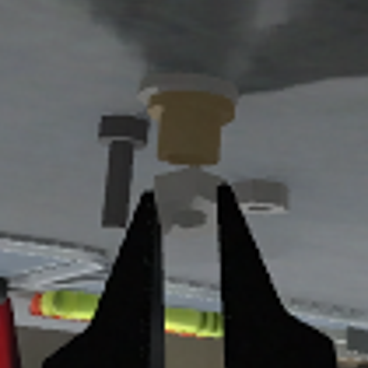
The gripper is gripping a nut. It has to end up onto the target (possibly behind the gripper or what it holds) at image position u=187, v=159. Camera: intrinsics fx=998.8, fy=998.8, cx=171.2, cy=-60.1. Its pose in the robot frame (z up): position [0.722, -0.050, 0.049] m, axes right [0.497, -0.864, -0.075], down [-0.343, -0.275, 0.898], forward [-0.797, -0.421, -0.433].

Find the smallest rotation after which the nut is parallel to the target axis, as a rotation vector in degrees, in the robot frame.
[5, -21, 0]
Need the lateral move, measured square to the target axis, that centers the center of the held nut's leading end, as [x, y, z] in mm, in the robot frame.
[-0.2, 0.3, 0.0]
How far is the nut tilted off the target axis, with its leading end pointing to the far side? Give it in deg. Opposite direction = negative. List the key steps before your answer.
If it were straight, the nut would be seen about 78° from end-on
It's seen about 58° from end-on
Its rear end leans 78 - 58 = 20° to the near side, so its leading end points to the far side
Final answer: 20
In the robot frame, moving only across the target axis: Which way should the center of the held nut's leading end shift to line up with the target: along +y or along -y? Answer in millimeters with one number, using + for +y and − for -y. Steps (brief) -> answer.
Move right ≈ -0.3 mm, along [0.50, -0.87, 0.00]
Move to the far side ≈ 0.1 mm, along [-0.87, -0.50, 0.00]
y: -0.3 × -0.87 + 0.1 × -0.5 = 0.2 mm
Final answer: 0.2
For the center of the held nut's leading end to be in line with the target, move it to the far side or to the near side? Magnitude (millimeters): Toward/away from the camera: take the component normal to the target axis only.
Hard to tell from this view: probably between 8.0 mm to the near side and 2.0 mm to the far side. I'd look again from closer, or from another side.
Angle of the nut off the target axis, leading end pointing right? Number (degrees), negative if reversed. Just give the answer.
-5
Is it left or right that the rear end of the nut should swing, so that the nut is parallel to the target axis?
left
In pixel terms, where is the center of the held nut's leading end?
(187,189)
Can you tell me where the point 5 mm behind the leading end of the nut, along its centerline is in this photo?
(189,218)
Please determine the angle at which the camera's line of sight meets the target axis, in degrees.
77°
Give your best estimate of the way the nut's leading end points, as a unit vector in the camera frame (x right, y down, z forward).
[-0.03, -0.69, 0.72]
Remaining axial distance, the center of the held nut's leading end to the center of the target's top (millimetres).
4.8 mm
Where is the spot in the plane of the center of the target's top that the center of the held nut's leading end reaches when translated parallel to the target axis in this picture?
(189,159)
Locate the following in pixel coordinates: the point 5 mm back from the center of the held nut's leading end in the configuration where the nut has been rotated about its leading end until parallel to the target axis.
(185,222)
